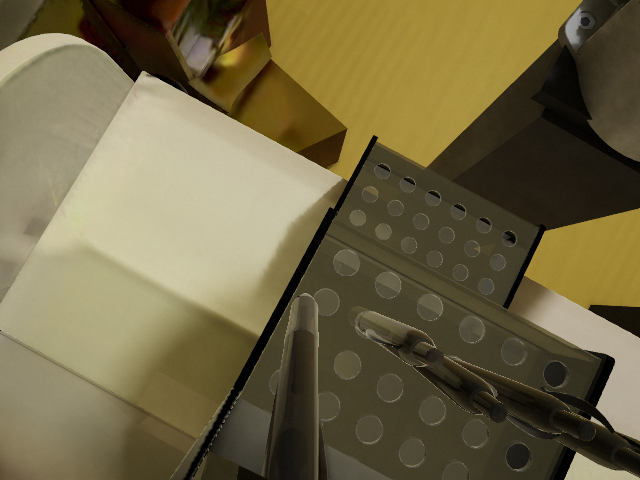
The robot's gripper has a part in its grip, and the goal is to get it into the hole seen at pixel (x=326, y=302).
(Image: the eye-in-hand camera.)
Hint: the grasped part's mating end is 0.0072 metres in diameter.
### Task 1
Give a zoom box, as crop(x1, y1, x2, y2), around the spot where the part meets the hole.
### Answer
crop(260, 210, 380, 330)
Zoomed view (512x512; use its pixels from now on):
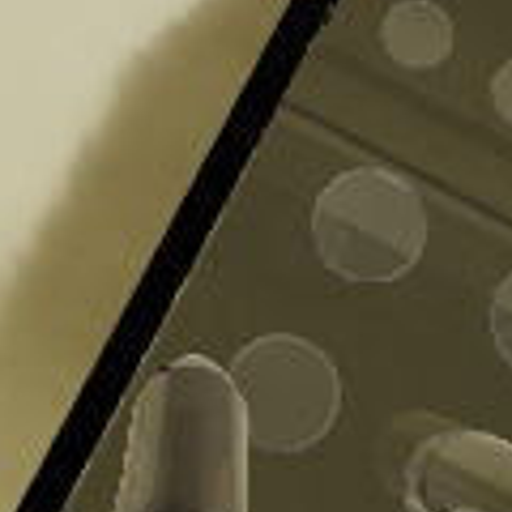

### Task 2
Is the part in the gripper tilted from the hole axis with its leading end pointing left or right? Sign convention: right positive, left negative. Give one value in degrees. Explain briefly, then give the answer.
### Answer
Leading end at (194,369)
30 mm back along its center line: (185,468)
If it were straight, that would be at (197,374)
The difference has a component of 11.1 px left
At about 11.85 px/mm, that's 11.1 / 11.85 = 0.9 mm
Its tail end leans asin(0.9 / 30) = 2° that way, so its leading end points right
Final answer: 2

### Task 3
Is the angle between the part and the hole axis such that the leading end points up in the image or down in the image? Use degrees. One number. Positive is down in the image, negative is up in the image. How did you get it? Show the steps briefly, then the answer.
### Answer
Leading end at (194,369)
30 mm back along its center line: (185,468)
If it were straight, that would be at (197,374)
The difference has a component of 94.1 px down in the image
At about 11.95 px/mm, that's 94.1 / 11.95 = 7.9 mm
Its tail end leans asin(7.9 / 30) = 15° that way, so its leading end points up in the image
Final answer: -15

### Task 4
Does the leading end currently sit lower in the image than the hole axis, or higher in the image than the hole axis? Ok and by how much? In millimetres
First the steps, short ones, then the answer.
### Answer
Leading end at (194,369), hole at (282,393)
Gap along the axis ≈ 4.0 mm
Pushed straight in, it lands at (193,369)
Its miss has a component of 24.3 px up in the image
Scale that way ≈ 10.04 px/mm
Offset = 24.3 / 10.04 = 2.4 mm
Final answer: higher, 2.4 mm

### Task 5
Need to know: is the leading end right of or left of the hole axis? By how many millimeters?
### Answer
left, 8.9 mm

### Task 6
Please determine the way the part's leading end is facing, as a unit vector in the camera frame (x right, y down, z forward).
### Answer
[0.00, -0.17, 0.99]

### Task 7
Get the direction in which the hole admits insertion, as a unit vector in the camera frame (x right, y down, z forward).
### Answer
[-0.04, 0.10, 0.99]

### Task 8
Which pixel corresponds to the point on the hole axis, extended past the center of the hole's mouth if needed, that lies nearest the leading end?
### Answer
(284,394)

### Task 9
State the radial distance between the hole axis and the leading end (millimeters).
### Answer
9.2 mm
